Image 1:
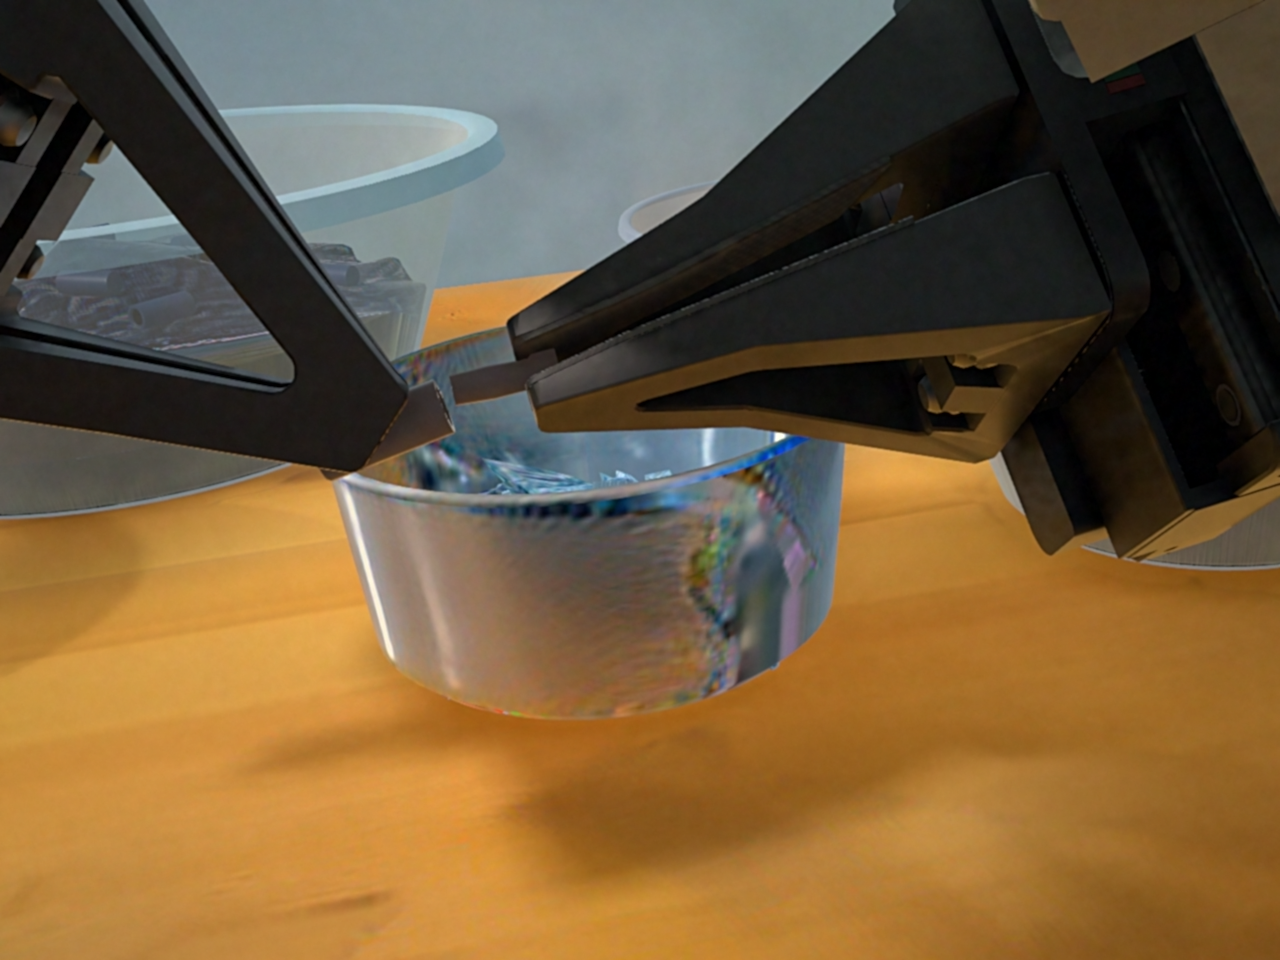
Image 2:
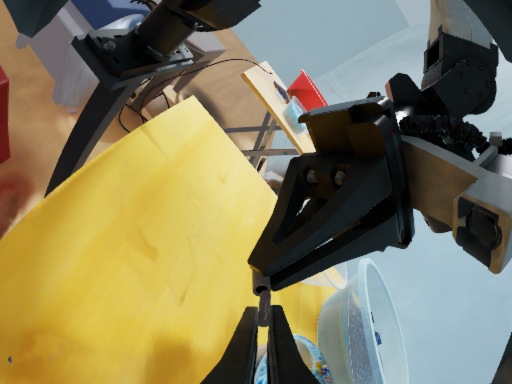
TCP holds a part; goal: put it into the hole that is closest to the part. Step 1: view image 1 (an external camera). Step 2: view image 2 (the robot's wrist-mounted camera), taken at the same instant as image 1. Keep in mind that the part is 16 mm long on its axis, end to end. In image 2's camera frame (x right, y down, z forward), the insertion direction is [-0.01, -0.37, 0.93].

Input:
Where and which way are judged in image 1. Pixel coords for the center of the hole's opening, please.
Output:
(443, 406)
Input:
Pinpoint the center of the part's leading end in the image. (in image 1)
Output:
(452, 390)
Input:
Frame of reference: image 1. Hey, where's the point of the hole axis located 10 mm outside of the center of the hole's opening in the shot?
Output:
(506, 382)
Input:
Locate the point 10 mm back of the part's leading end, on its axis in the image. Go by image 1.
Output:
(518, 376)
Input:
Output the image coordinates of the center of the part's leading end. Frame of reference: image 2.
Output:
(265, 293)
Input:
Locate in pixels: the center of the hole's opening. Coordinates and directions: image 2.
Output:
(261, 290)
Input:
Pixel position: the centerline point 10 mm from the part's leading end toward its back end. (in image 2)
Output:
(264, 311)
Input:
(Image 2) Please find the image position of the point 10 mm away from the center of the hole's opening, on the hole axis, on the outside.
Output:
(262, 306)
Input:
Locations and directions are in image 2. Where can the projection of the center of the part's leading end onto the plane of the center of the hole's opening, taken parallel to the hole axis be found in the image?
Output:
(265, 290)
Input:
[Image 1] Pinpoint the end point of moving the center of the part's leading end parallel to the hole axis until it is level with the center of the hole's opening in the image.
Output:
(439, 395)
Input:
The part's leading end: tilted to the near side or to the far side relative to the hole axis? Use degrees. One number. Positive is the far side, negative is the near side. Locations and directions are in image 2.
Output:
-7.5
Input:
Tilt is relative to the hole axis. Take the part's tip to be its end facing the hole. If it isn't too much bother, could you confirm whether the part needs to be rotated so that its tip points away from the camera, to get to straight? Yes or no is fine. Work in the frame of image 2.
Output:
Yes
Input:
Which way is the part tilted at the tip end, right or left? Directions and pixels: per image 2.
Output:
Right
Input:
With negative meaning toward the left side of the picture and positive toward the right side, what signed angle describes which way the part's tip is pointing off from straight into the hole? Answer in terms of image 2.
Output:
+6.7°
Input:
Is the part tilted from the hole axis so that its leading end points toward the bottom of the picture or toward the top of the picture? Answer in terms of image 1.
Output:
up
